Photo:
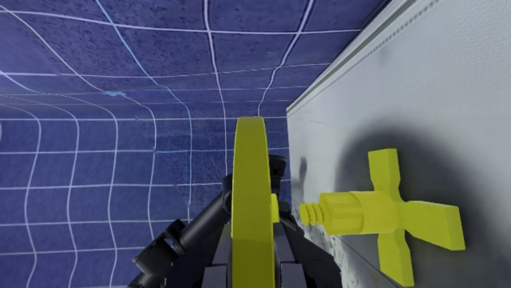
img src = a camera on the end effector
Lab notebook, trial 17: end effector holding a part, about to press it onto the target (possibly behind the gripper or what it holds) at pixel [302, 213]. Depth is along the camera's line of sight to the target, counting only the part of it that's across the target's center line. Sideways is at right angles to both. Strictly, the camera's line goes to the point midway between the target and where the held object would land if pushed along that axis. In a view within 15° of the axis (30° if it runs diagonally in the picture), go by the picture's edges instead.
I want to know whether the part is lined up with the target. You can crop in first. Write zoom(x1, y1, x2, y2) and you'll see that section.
zoom(230, 150, 340, 260)
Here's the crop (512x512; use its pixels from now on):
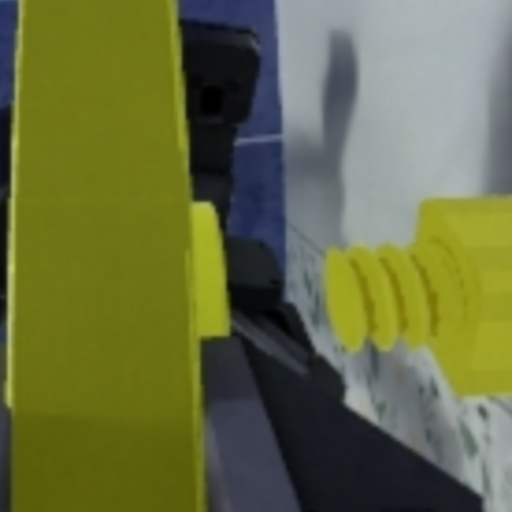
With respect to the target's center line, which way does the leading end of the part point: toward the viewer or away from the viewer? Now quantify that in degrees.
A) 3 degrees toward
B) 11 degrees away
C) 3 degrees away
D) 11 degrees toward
A
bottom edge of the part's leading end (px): [222, 410]
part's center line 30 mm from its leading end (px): [74, 306]
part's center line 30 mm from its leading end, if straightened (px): [74, 308]
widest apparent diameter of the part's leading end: 209 px
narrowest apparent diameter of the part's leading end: 22 px
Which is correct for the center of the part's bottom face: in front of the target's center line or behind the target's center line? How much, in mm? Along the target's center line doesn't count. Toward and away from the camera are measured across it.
Hard to tell from this view: somewhere between 7.0 mm in front and 5.0 mm behind. A closer look or another angle would help.
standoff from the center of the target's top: 27.4 mm
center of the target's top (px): [338, 296]
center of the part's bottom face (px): [216, 302]
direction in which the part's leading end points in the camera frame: [1.00, -0.02, 0.02]
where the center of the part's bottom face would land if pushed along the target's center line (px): [342, 297]
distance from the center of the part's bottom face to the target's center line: 2.6 mm
